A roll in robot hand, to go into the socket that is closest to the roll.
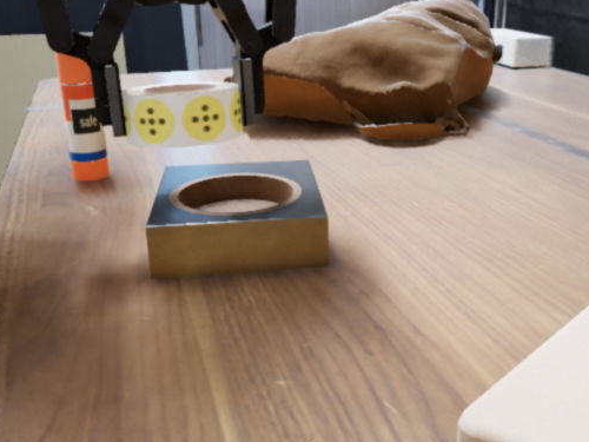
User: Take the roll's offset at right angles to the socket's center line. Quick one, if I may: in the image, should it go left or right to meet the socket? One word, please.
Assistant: right
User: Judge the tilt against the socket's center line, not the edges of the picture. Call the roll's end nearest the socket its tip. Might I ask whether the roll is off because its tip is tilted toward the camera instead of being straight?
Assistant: Yes
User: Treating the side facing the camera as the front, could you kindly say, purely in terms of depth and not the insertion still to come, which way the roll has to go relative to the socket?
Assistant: Toward the back
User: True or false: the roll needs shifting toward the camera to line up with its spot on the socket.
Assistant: False
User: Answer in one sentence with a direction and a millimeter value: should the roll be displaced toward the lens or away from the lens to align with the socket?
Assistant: It should be displaced 8 mm away from the lens.
